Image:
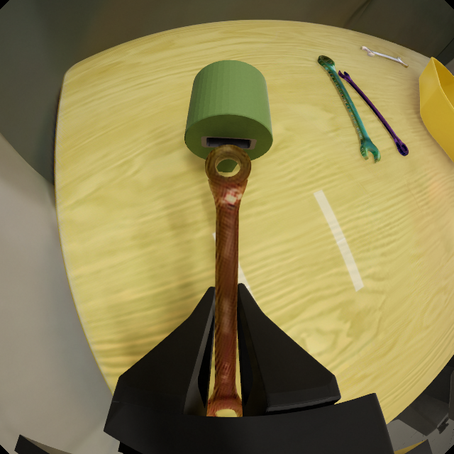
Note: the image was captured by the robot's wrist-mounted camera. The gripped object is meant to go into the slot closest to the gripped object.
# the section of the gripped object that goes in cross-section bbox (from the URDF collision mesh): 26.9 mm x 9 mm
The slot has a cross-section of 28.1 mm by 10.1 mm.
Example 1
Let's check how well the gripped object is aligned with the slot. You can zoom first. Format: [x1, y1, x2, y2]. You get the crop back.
[90, 100, 340, 350]
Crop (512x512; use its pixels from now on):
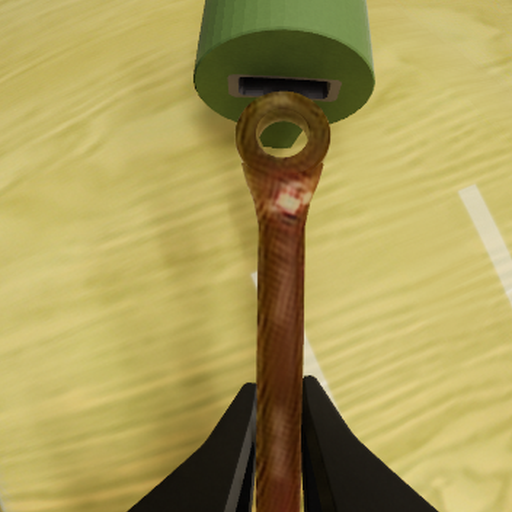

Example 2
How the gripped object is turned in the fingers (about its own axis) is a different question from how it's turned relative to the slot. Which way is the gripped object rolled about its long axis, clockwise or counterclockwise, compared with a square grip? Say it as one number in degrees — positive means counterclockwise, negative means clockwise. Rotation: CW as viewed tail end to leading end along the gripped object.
1
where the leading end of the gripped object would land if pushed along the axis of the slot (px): [283, 81]
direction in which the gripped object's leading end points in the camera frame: [0.01, -1.00, 0.10]

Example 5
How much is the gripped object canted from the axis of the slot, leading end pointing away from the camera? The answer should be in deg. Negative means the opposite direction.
-7

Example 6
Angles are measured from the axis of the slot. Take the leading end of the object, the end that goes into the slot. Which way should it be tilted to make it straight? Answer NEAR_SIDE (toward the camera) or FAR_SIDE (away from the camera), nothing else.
FAR_SIDE
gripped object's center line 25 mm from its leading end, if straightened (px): [281, 172]
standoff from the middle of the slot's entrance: 5.7 mm

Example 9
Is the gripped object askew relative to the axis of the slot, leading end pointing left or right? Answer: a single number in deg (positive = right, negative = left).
0

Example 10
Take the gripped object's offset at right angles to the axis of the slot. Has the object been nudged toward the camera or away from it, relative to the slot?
Toward it

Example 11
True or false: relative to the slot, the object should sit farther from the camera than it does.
True
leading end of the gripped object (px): [283, 96]
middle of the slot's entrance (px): [284, 88]
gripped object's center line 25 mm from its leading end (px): [282, 176]
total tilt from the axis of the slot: 7°
